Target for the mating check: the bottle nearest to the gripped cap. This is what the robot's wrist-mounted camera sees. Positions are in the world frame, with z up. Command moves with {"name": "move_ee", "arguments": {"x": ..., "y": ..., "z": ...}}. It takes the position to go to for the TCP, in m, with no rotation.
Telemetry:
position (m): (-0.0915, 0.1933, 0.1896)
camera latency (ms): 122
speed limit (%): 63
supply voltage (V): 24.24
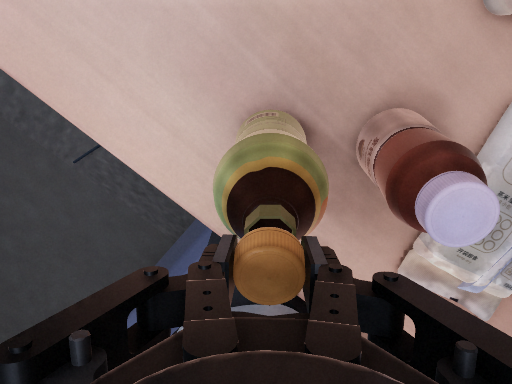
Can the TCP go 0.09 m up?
{"name": "move_ee", "arguments": {"x": -0.0915, "y": 0.1933, "z": 0.2796}}

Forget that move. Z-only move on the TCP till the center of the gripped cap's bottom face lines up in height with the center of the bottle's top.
{"name": "move_ee", "arguments": {"x": -0.0915, "y": 0.1933, "z": 0.1800}}
